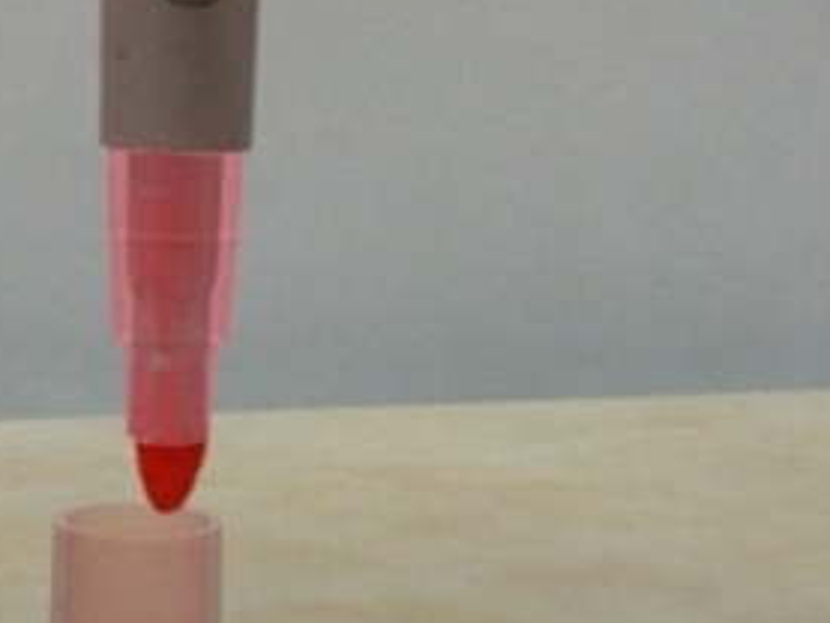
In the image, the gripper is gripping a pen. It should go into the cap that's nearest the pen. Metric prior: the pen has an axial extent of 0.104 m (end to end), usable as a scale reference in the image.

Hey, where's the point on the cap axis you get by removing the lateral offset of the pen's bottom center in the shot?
(138, 496)
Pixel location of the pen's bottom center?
(166, 514)
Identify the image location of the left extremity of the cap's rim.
(64, 517)
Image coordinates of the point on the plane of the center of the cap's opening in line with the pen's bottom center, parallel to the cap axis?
(165, 538)
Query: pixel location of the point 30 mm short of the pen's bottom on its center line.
(177, 95)
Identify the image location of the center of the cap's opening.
(137, 519)
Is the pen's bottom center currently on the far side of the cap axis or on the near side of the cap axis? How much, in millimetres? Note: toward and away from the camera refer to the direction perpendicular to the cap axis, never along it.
near side, 5.9 mm
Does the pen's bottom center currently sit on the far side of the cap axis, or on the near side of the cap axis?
near side
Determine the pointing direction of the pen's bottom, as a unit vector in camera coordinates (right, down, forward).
[-0.03, 1.00, -0.01]
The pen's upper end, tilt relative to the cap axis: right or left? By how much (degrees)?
0°
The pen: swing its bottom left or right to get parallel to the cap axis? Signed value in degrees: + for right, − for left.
0
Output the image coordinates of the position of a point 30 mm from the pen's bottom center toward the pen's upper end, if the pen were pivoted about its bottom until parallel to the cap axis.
(175, 95)
